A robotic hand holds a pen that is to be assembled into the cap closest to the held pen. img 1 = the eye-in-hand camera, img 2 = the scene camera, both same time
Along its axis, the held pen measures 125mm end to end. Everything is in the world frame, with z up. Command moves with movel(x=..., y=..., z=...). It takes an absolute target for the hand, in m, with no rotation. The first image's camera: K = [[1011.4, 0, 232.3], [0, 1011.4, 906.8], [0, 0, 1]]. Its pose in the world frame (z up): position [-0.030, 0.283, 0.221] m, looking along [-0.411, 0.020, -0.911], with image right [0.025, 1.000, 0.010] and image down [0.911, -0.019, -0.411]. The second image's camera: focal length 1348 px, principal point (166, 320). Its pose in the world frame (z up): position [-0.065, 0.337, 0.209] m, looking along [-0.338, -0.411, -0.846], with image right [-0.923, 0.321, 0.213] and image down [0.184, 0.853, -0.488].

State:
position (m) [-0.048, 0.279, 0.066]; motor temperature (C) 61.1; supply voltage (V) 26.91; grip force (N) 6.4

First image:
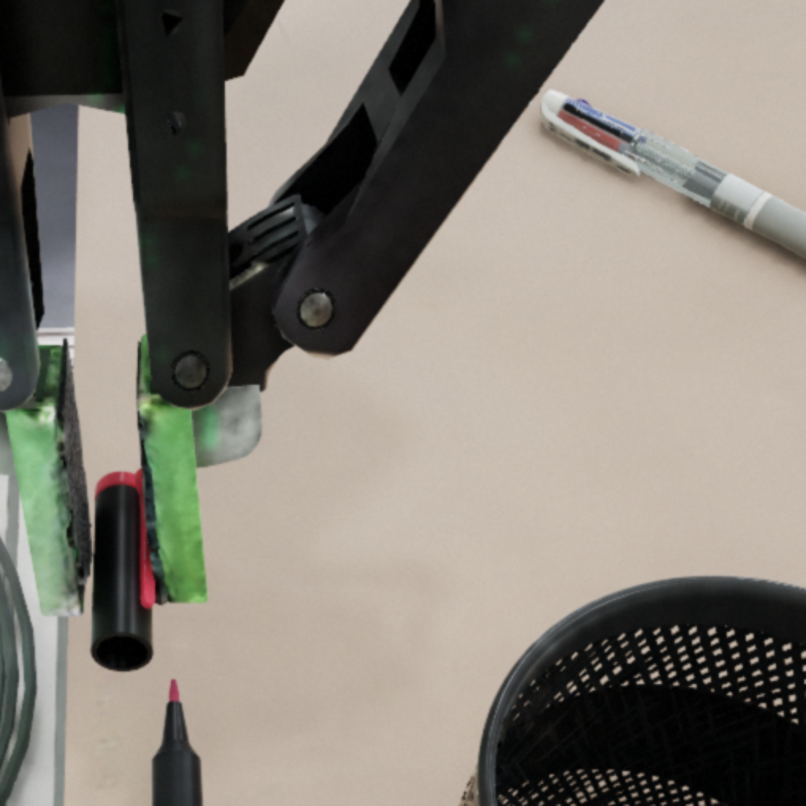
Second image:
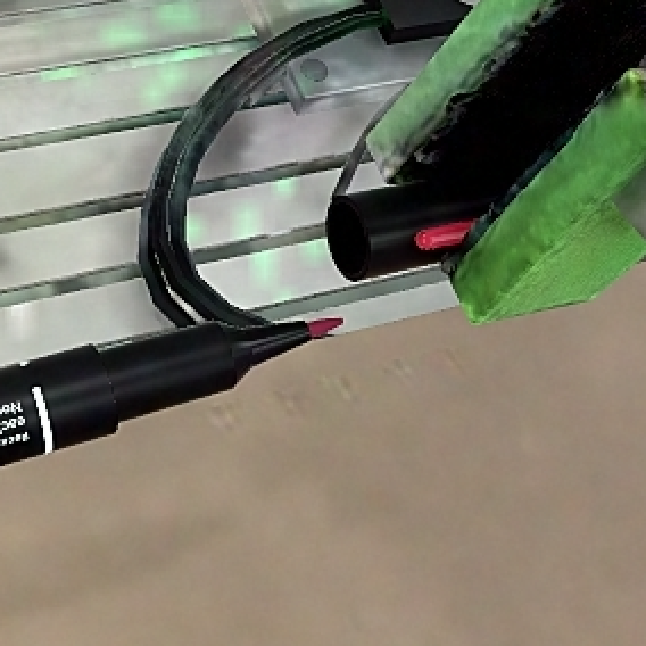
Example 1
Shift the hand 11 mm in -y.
movel(x=-0.048, y=0.268, z=0.066)
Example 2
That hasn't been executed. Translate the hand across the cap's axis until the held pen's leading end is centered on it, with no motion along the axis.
movel(x=-0.048, y=0.270, z=0.070)
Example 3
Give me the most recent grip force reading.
6.4 N
